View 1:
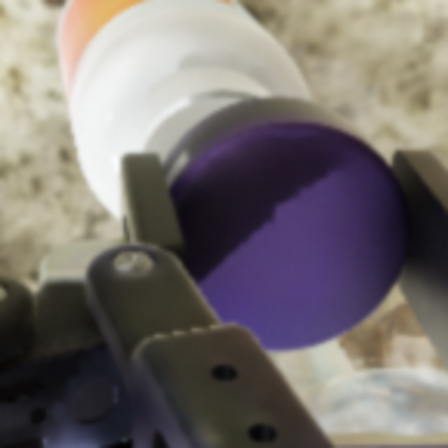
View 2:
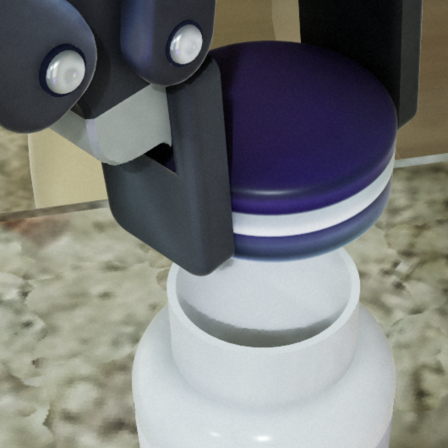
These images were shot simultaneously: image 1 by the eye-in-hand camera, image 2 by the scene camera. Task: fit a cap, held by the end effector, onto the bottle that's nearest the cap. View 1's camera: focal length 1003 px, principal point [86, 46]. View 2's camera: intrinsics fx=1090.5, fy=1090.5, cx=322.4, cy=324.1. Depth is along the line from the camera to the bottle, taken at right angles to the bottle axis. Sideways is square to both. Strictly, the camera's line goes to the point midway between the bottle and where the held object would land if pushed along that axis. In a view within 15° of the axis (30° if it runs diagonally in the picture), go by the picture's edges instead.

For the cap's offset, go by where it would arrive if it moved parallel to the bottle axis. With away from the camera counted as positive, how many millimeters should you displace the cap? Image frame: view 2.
-5 mm

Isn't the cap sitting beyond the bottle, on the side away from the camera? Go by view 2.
Yes

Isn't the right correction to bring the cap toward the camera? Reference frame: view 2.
Yes

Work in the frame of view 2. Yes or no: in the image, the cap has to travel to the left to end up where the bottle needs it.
Yes

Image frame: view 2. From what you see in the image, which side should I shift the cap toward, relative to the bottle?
The left

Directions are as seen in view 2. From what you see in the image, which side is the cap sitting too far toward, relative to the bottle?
The right
